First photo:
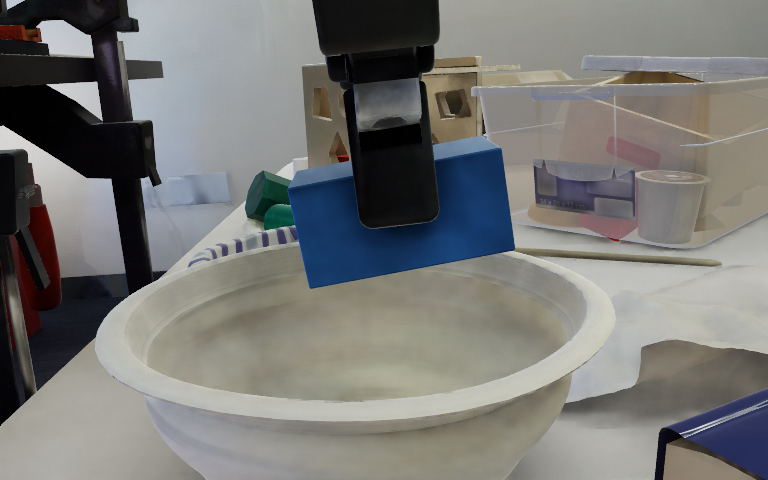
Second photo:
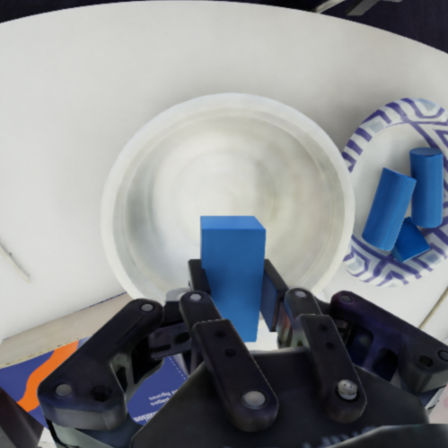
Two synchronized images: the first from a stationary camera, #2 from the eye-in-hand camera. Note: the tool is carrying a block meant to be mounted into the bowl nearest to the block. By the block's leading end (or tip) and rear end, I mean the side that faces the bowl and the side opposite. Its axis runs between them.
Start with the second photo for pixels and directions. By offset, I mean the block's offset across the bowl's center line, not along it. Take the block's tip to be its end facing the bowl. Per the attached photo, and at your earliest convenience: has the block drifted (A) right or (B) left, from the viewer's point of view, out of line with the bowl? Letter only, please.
B
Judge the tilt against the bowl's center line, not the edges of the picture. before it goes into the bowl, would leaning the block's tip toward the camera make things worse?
no
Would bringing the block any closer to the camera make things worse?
No
